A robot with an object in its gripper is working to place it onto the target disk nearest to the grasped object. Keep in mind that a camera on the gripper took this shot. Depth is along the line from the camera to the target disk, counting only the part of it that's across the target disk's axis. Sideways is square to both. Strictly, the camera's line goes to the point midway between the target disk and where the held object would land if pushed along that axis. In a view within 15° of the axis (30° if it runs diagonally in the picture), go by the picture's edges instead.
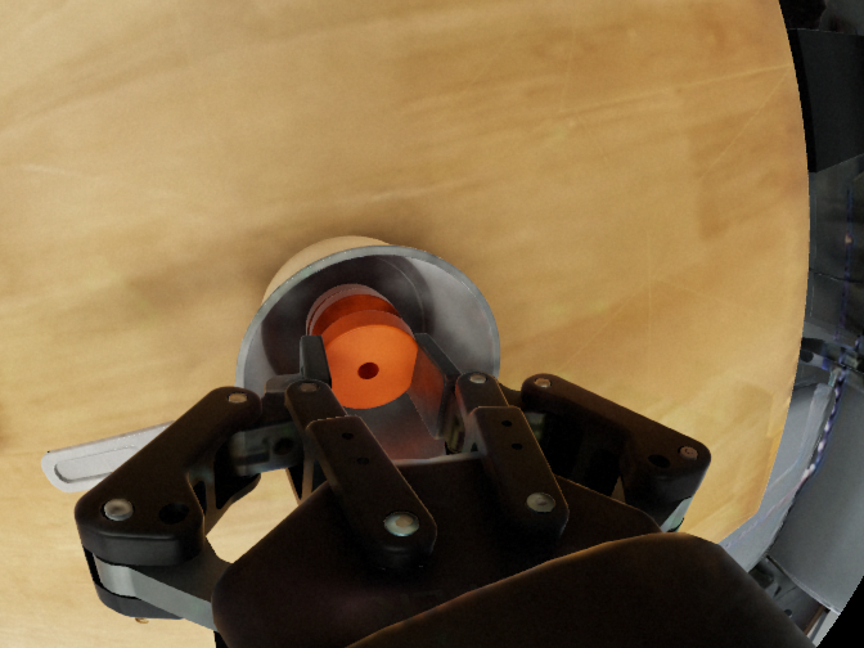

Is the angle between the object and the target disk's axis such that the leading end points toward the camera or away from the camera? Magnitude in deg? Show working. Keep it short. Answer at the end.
Leading end at (364, 353)
10 mm back along its center line: (369, 370)
If it were straight, that would be at (369, 364)
The difference has a component of 5.6 px away from the camera
At about 2.59 px/mm, that's 5.6 / 2.59 = 2.2 mm
Its rear end leans asin(2.2 / 10) = 13° that way, so its leading end points toward the camera
So: 13 deg toward
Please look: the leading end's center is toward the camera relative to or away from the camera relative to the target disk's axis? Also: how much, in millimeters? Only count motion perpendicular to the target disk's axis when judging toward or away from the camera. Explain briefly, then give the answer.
Leading end at (364, 353), target disk at (359, 341)
Gap along the axis ≈ 12.4 mm
Pushed straight on, it lands at (358, 340)
Its miss has a component of 0.4 px toward the camera
Scale that way ≈ 2.38 px/mm
Offset = 0.4 / 2.38 = 0.2 mm
So: 0.2 mm toward
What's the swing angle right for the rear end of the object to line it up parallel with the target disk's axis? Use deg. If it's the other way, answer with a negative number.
+6
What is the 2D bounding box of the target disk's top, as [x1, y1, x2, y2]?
[311, 295, 405, 383]
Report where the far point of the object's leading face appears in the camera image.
(381, 387)
